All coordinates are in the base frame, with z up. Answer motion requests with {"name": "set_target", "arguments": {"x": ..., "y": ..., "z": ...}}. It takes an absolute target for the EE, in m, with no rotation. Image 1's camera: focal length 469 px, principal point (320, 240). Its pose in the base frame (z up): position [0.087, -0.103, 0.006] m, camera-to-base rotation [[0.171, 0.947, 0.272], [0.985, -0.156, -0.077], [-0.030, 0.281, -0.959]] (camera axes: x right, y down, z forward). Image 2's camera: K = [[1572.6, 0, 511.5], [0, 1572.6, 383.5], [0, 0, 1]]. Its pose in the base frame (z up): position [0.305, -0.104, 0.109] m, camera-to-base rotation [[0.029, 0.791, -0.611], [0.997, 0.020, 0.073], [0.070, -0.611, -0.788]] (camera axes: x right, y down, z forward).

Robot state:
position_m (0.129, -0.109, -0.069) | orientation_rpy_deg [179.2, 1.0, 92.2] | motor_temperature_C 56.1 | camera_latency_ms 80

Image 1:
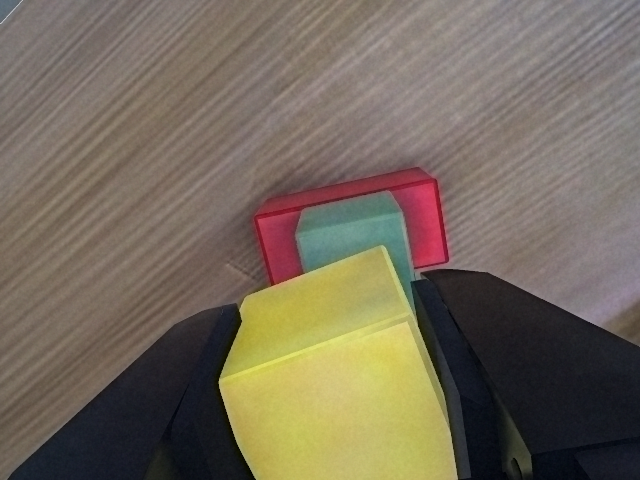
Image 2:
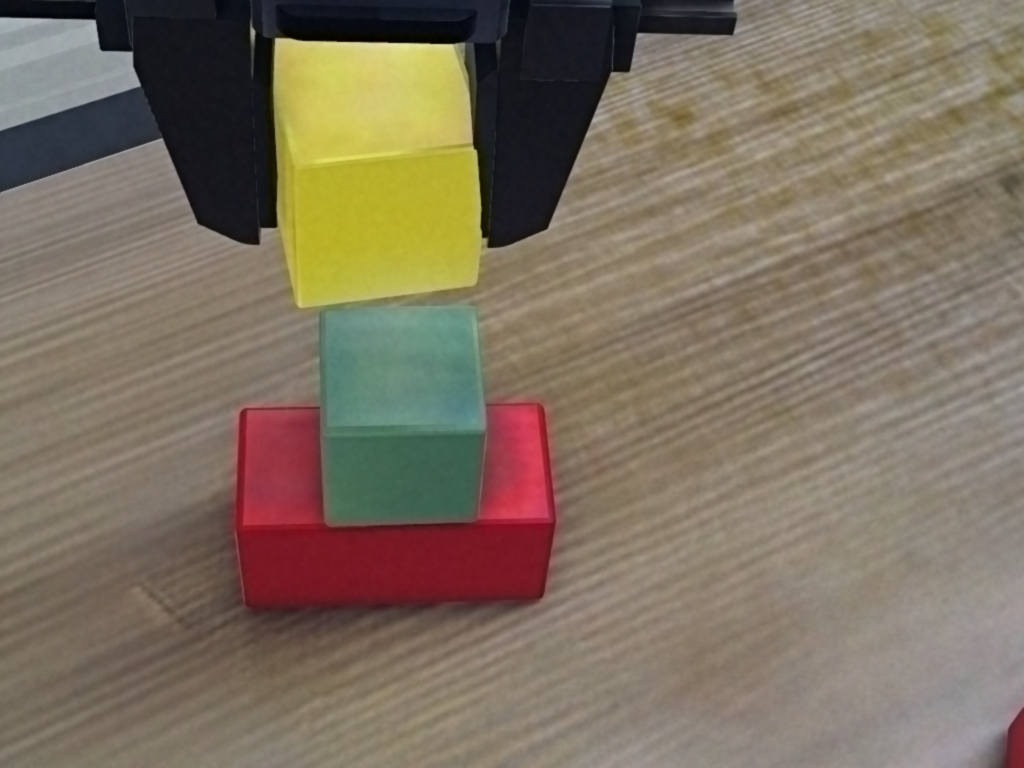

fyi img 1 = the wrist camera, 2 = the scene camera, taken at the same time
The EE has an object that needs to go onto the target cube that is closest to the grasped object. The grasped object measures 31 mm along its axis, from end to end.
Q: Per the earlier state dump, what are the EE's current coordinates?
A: (0.129, -0.109, -0.069)

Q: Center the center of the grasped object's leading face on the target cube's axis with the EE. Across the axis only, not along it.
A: {"name": "set_target", "arguments": {"x": 0.130, "y": -0.104, "z": -0.069}}
